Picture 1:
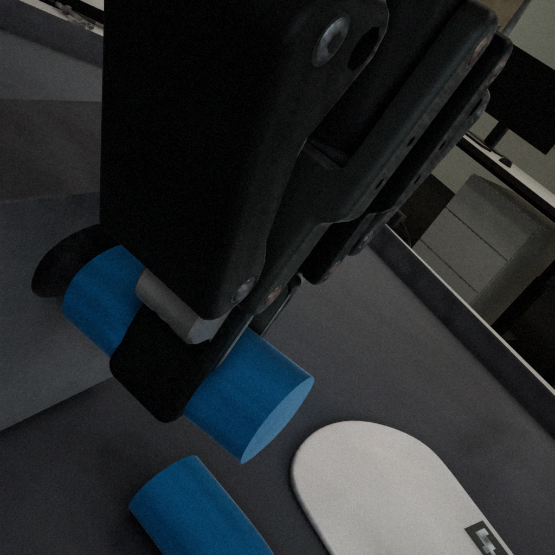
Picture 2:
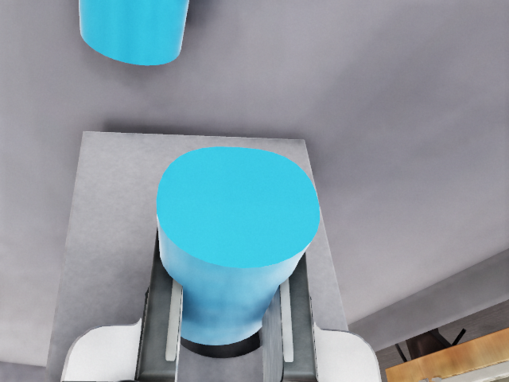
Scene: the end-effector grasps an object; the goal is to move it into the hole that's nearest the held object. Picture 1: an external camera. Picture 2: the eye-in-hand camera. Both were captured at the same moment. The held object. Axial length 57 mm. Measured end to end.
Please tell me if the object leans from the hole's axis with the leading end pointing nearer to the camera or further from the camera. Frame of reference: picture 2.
further

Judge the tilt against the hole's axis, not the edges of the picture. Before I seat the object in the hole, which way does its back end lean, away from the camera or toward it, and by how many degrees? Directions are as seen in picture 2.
Toward the camera, by 6 degrees.

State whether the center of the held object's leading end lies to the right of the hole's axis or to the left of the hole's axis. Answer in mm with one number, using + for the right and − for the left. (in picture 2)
-3
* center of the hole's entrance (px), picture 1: [84, 260]
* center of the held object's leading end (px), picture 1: [110, 281]
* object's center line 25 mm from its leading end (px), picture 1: [178, 338]
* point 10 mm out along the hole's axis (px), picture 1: [109, 285]
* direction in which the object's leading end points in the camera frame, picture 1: [-0.77, -0.57, 0.30]
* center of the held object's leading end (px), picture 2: [216, 300]
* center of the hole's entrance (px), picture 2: [223, 315]
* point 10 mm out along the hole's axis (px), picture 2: [227, 301]
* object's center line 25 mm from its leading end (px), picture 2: [226, 269]
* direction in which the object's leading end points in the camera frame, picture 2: [-0.17, 0.50, 0.85]
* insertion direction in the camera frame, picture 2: [-0.17, 0.58, 0.79]
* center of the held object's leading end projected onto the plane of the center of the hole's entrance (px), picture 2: [213, 311]
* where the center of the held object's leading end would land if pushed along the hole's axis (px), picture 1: [90, 261]
